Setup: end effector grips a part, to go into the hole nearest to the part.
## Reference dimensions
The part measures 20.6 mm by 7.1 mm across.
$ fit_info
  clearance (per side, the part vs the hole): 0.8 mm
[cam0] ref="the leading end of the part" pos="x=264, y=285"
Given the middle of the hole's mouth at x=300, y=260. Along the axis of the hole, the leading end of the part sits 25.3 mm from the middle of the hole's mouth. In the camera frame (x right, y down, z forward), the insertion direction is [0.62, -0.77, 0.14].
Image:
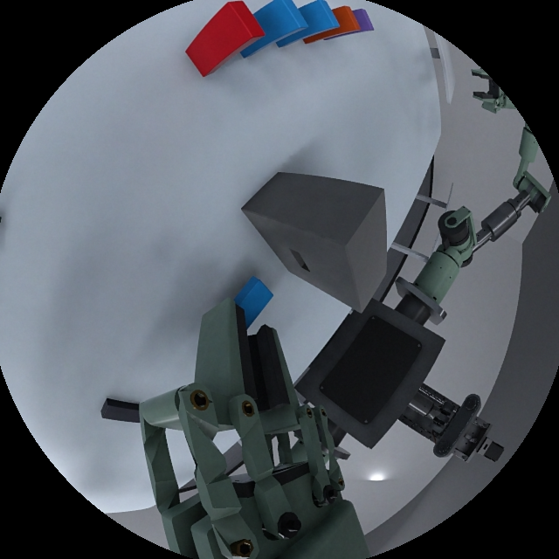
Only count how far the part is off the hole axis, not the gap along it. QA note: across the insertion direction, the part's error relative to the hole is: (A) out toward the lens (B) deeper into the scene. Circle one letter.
B
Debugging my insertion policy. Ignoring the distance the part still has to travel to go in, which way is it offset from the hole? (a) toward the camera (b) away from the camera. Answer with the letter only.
b
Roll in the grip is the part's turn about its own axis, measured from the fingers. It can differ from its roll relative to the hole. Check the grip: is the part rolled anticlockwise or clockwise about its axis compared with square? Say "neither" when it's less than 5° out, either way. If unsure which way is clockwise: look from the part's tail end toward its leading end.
clockwise
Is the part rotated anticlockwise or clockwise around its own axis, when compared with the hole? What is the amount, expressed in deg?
clockwise, 0.9°
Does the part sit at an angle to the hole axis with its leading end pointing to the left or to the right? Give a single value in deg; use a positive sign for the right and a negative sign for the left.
-0.4
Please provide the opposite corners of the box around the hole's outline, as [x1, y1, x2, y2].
[288, 247, 310, 272]
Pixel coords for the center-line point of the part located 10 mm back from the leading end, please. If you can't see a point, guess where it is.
x=254, y=298
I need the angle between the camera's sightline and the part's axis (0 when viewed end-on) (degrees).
82.1°
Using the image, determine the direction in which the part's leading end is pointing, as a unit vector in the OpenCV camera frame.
[0.60, -0.77, 0.21]
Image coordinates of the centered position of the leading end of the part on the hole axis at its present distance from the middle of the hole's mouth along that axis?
x=274, y=292
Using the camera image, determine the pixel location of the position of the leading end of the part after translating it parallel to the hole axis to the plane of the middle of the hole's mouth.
x=288, y=255
